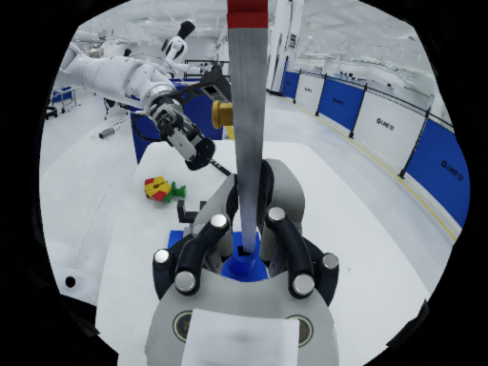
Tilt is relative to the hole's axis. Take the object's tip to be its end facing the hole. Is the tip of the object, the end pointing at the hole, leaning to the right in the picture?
Yes

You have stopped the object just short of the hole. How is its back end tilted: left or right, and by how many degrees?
Left, 5°

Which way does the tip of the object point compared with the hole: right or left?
Right

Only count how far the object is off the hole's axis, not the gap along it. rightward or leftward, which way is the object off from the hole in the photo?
rightward

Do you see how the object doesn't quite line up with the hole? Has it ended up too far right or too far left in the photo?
It's ended up too far right.

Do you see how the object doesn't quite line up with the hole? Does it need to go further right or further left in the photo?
It needs to go further left.

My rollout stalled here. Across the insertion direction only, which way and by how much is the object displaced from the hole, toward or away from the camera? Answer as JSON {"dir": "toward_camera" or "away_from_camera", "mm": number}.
{"dir": "away_from_camera", "mm": 3.8}

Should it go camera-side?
Yes.

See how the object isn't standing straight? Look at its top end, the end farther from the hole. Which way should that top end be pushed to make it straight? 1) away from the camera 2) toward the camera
1
